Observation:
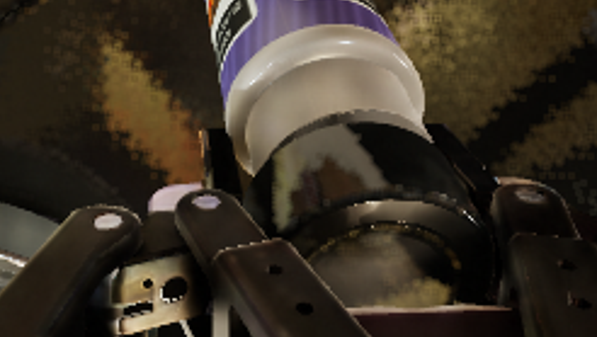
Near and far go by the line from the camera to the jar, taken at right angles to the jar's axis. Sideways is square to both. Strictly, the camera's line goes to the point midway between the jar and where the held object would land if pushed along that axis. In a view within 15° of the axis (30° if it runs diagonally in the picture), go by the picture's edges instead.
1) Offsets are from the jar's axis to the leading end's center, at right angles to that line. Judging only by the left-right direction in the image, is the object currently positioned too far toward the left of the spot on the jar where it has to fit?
Yes
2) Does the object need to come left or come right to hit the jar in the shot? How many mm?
Right, 1.8 mm
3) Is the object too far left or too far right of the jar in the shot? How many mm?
Left, 1.8 mm
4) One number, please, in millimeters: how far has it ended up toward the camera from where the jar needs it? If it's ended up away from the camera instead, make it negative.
-2.0 mm
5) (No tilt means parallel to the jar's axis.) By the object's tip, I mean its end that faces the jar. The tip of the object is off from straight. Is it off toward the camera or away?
away
